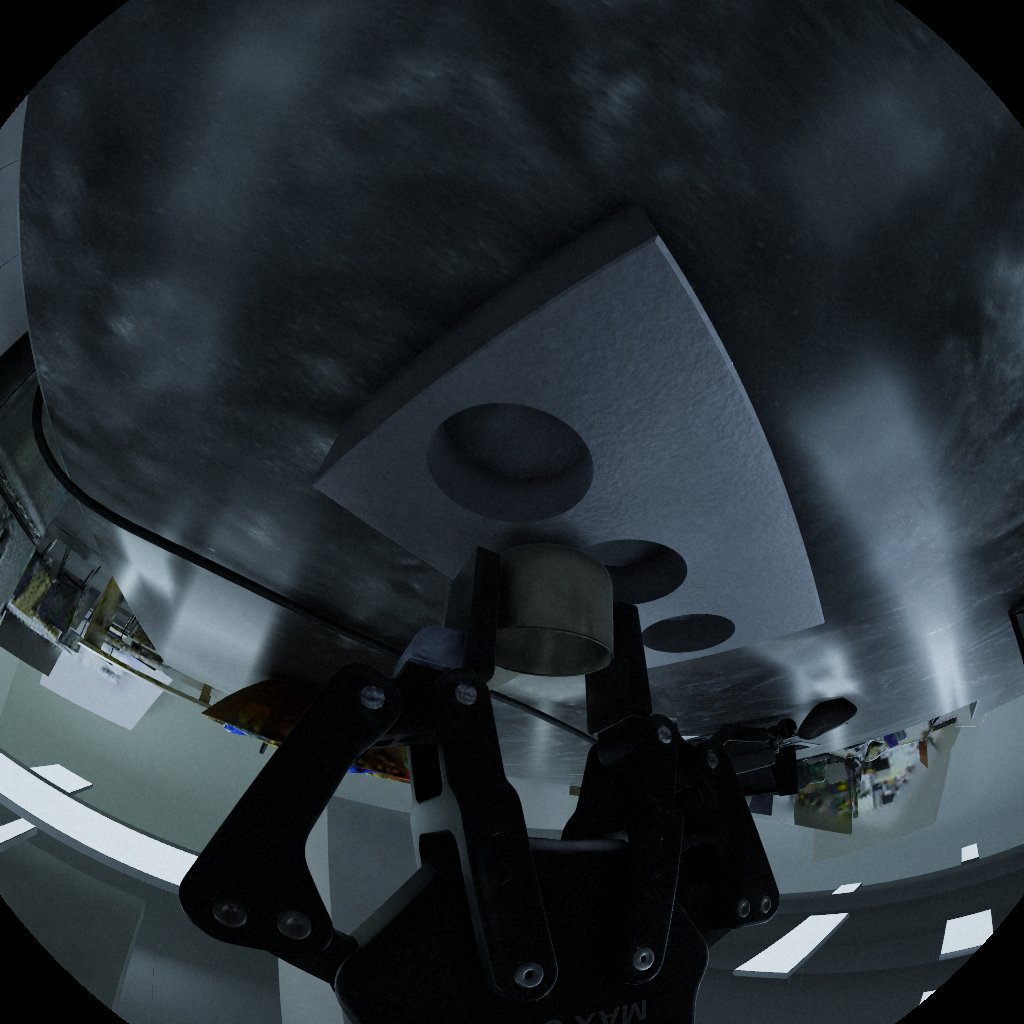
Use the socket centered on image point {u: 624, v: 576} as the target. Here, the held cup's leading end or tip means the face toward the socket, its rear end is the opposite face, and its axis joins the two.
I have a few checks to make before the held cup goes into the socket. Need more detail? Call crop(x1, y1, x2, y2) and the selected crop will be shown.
crop(320, 450, 770, 900)
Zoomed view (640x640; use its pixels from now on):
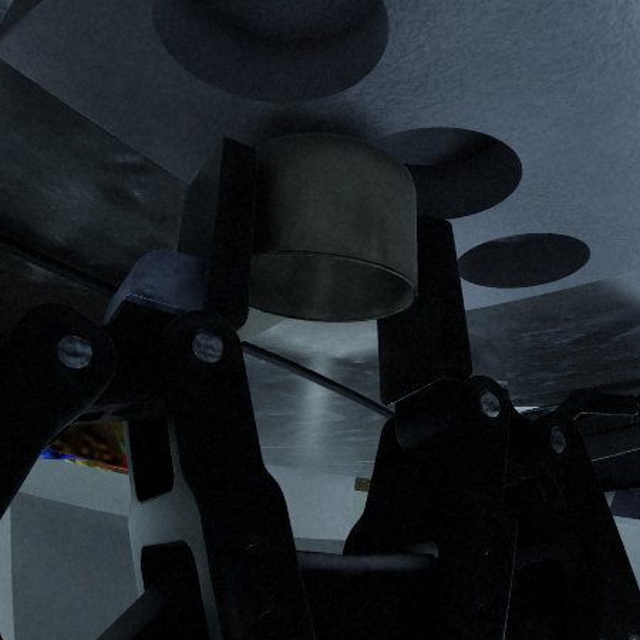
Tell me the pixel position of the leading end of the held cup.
(324, 174)
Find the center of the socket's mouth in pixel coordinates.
(433, 179)
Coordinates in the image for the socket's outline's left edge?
(344, 177)
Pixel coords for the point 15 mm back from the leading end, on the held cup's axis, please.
(318, 236)
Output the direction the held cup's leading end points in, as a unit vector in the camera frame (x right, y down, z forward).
[0.12, -0.79, 0.60]
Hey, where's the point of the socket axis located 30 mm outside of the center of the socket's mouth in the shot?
(434, 301)
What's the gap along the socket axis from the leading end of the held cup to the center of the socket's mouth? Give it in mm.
4.2 mm
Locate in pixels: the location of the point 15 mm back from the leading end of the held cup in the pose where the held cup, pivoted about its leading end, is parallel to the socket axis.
(319, 235)
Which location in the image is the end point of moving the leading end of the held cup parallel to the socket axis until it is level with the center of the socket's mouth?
(326, 158)
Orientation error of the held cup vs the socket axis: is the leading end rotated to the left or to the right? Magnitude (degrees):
0.3° right
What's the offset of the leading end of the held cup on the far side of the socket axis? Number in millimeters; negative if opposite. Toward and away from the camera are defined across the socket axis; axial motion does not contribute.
-8.3
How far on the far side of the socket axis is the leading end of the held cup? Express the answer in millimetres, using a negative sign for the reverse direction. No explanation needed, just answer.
-8.3
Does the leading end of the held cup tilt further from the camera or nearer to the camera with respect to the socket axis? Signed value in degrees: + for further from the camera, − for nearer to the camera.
-1.2
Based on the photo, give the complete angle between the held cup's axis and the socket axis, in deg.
1.2
